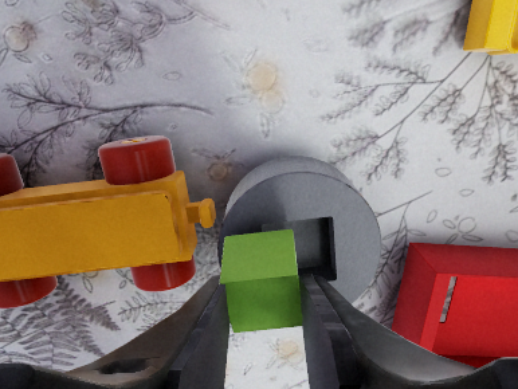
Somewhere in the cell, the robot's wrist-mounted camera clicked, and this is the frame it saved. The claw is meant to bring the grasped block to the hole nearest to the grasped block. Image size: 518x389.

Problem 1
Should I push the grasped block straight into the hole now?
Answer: Not yet. Tilt the grasped block's tail end 16 deg nearer to the camera, pivoting on its leading end. Move the grasped block 14 mm to the right and 2 mm further from the camera. Then push it straight in.
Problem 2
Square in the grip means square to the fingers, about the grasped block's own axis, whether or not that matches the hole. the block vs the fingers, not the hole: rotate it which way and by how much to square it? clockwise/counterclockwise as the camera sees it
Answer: clockwise, 7°
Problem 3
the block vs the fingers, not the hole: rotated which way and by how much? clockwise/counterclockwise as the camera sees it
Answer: counterclockwise, 7°
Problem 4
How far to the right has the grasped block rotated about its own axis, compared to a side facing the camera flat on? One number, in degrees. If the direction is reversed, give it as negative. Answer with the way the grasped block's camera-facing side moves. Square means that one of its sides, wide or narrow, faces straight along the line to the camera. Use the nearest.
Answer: -7
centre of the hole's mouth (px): (300, 253)
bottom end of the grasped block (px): (263, 257)
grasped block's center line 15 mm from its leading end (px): (263, 285)
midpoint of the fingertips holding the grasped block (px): (265, 271)
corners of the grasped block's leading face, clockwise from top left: (224, 235), (292, 227), (298, 278), (236, 285)
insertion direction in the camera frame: [-0.03, -0.38, 0.92]
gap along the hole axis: 4 mm
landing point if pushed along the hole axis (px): (263, 253)
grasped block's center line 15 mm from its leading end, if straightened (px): (262, 275)
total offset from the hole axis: 14 mm
